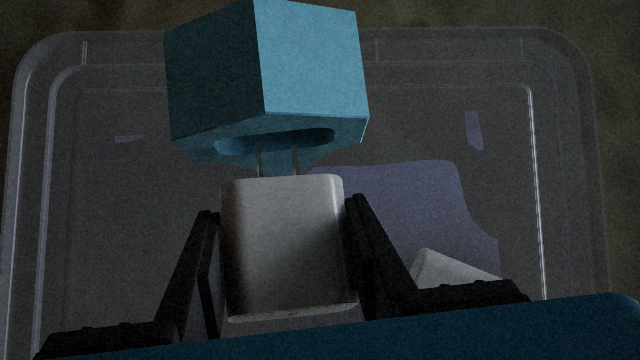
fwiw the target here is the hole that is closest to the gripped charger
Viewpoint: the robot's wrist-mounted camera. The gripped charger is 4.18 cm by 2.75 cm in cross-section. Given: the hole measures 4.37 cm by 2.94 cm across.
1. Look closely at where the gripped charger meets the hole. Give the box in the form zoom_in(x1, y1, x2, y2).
zoom_in(90, 50, 400, 360)
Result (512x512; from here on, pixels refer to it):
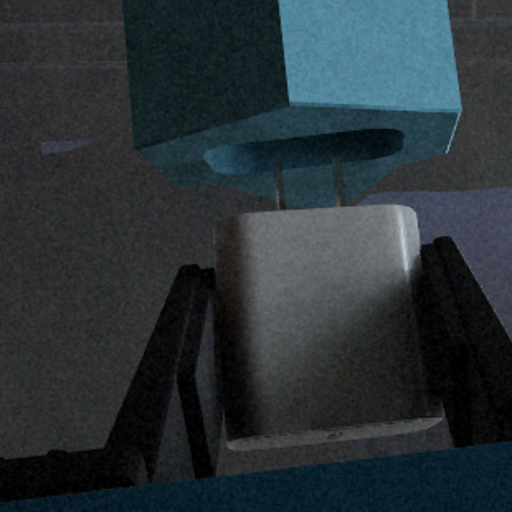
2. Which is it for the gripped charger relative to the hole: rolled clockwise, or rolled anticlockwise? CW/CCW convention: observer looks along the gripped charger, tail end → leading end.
clockwise
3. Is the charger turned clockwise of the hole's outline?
Yes.
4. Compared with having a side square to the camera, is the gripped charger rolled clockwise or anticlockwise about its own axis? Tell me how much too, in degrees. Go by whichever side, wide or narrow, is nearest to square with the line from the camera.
6.5° clockwise
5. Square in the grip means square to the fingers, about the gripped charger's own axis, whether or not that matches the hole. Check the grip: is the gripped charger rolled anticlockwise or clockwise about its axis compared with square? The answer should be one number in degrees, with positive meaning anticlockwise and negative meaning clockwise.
-7.9
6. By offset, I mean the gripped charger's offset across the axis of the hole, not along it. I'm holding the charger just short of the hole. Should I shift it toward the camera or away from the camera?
I should shift it away from the camera.
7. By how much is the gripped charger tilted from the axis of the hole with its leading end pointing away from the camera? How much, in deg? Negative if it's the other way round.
9.1
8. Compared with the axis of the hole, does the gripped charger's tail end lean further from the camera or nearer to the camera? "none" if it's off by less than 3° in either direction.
nearer
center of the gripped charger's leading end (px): (306, 160)
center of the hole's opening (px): (306, 152)
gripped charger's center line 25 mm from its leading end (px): (318, 271)
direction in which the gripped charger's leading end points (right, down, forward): [-0.12, -0.94, 0.31]
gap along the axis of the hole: 3 mm
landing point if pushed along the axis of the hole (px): (305, 146)
